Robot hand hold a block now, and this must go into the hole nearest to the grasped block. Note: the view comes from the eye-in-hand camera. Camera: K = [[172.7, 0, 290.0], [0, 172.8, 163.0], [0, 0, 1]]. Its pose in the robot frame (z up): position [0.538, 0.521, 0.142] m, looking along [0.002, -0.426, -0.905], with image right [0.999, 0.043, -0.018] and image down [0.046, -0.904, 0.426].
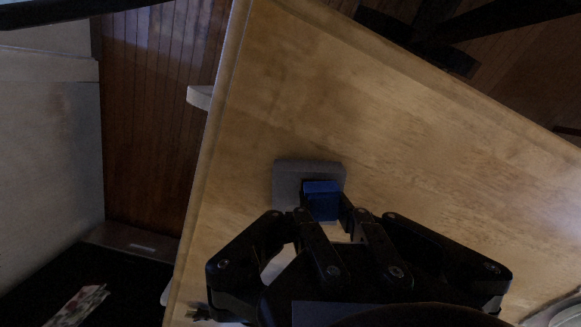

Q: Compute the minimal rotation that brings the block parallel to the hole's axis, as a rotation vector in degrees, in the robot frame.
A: [1, -1, 0]

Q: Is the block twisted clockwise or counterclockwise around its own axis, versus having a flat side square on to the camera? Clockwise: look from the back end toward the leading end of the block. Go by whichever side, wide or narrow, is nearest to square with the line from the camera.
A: clockwise

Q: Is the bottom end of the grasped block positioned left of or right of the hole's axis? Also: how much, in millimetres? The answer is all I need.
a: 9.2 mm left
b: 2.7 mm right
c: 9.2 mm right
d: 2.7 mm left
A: b

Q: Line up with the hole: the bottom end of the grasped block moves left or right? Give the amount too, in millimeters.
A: 2.7 mm left

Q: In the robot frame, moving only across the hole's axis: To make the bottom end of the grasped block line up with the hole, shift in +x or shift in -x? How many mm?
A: 2.0 mm -x

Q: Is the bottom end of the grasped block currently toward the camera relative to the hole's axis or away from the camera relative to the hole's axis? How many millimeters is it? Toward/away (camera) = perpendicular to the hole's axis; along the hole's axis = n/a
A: 2.2 mm toward

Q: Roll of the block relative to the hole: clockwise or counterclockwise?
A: counterclockwise

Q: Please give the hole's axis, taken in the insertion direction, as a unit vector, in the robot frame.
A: [0.00, 0.00, -1.00]
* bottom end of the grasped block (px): (319, 194)
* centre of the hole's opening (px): (316, 193)
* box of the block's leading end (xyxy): [303, 180, 335, 208]
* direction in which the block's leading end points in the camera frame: [0.01, -0.41, 0.91]
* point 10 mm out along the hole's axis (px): (317, 199)
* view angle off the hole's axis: 36°
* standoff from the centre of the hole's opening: 5.9 mm
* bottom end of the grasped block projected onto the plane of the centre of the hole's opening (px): (318, 191)
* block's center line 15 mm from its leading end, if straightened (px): (321, 204)
